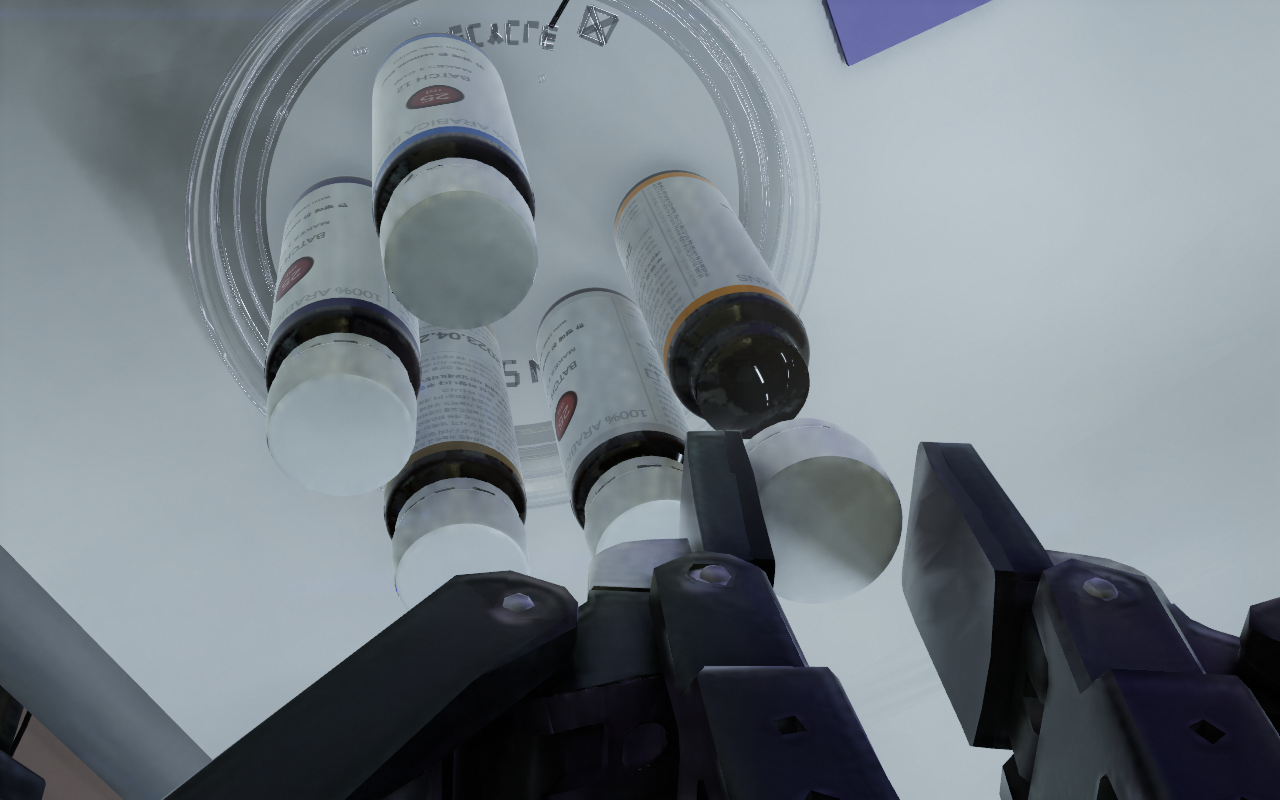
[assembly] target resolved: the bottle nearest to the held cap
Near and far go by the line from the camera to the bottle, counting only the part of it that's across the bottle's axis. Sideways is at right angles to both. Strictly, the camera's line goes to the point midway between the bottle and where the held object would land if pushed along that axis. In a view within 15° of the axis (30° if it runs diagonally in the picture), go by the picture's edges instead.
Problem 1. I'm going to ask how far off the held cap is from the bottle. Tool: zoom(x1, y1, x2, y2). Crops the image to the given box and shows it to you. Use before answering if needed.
zoom(530, 250, 890, 610)
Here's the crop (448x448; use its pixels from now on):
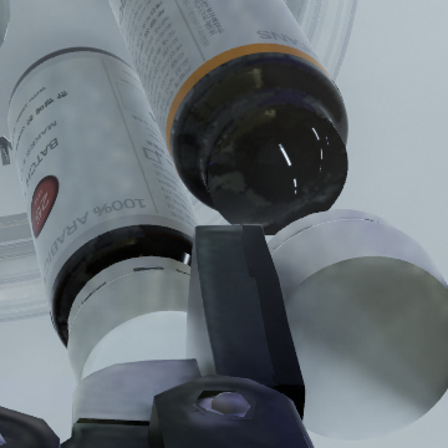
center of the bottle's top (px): (279, 174)
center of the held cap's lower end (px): (334, 296)
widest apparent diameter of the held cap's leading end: 189 px
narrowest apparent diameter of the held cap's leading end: 167 px
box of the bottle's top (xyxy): [209, 111, 348, 235]
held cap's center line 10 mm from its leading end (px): (356, 336)
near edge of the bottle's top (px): (251, 119)
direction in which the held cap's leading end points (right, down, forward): [-0.11, -0.35, 0.93]
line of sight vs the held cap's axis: 28°
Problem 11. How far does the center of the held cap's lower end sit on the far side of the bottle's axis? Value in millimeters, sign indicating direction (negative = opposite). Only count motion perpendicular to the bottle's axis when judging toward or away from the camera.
-4
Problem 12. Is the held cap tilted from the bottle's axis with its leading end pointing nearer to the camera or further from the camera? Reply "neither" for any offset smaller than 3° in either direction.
further
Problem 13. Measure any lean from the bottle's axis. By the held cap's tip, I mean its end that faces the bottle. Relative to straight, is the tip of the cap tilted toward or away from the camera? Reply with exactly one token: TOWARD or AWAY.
AWAY
